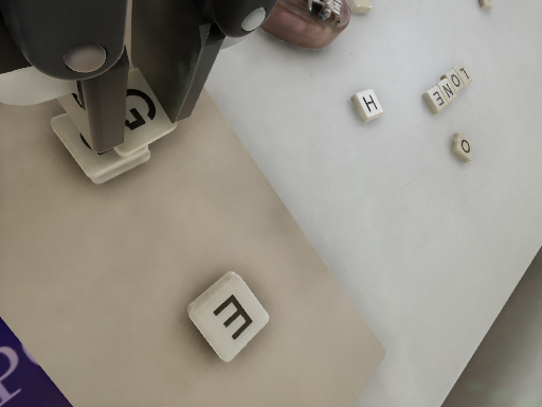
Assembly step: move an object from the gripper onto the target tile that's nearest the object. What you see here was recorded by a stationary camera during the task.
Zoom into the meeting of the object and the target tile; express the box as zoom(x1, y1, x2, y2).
zoom(0, 0, 240, 240)
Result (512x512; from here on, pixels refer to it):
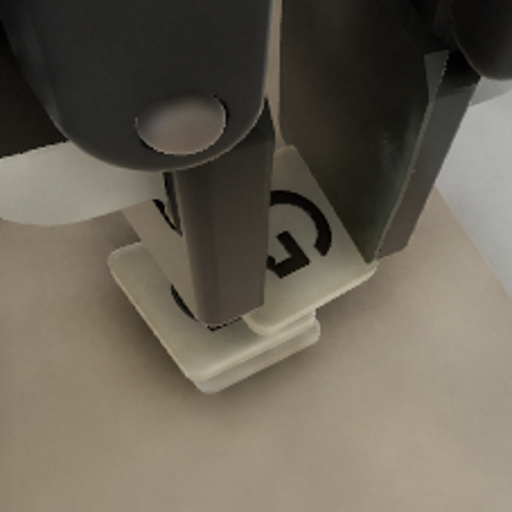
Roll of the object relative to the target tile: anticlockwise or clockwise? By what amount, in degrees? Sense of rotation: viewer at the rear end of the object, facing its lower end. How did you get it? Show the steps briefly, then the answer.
Across its lower end, its midline runs from (229, 184) to (321, 306)
Matched to the target tile, that would run from (234, 182) to (317, 308)
So it's rolled about 4° anticlockwise
Answer: anticlockwise, 4°
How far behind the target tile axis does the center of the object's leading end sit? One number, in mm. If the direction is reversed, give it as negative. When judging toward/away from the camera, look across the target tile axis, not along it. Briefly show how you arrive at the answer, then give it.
Lower end at (276, 246), target tile at (217, 284)
Gap along the axis ≈ 5.6 mm
Pushed straight on, it lands at (275, 265)
Its miss has a component of 24.0 px away from the viewer
Scale that way ≈ 6.55 px/mm
Offset = 24.0 / 6.55 = 3.7 mm
Answer: 3.7
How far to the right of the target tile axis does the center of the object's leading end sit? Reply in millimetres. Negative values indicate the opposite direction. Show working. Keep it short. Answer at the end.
Lower end at (276, 246), target tile at (217, 284)
Gap along the axis ≈ 5.6 mm
Pushed straight on, it lands at (275, 265)
Its miss has a component of 59.1 px to the right
Scale that way ≈ 7.98 px/mm
Offset = 59.1 / 7.98 = 7.4 mm
Answer: 7.4
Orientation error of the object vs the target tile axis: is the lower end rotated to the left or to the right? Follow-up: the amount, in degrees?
left, 3°
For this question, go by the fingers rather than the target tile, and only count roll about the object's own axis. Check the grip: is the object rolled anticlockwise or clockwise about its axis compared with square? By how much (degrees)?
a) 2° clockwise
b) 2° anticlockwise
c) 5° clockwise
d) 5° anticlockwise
d
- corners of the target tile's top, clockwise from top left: (98, 252), (242, 201), (321, 313), (189, 376)
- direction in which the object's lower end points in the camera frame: [-0.50, 0.13, 0.85]
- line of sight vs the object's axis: 23°
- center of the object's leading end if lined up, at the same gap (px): (214, 266)
